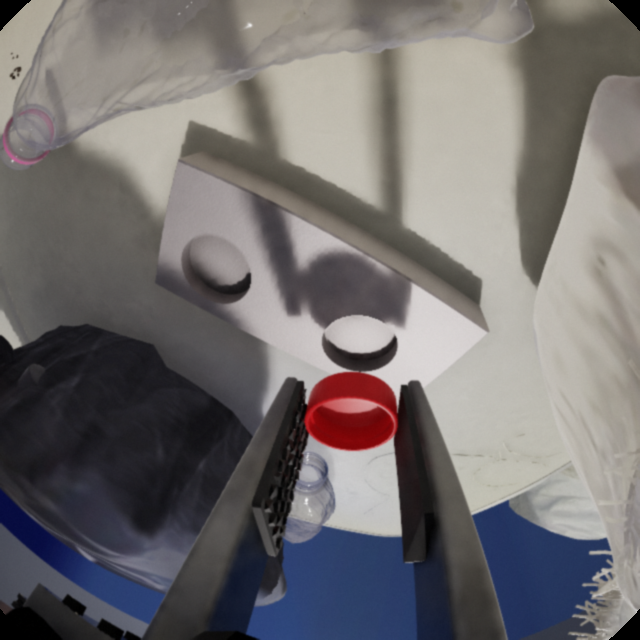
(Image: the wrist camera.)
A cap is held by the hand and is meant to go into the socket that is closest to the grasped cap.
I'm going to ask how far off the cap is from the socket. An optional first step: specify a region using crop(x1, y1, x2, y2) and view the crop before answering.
crop(270, 240, 480, 450)
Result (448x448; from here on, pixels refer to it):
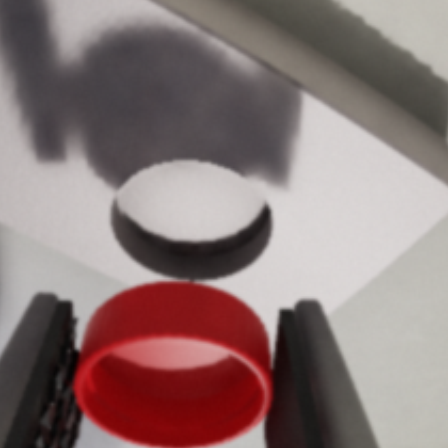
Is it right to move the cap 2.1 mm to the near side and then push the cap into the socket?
Not yet. Tilt the cap's rear end 3° left and 5° to the far side, pivoting on its leading end. Then make that move, and push it straight in.
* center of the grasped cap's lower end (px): (176, 344)
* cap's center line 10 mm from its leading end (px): (173, 392)
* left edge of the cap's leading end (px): (84, 334)
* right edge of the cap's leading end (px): (267, 350)
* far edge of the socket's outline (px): (183, 280)
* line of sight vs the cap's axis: 49°
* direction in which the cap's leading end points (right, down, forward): [0.13, -0.55, 0.83]
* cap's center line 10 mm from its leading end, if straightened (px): (169, 395)
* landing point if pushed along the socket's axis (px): (190, 233)
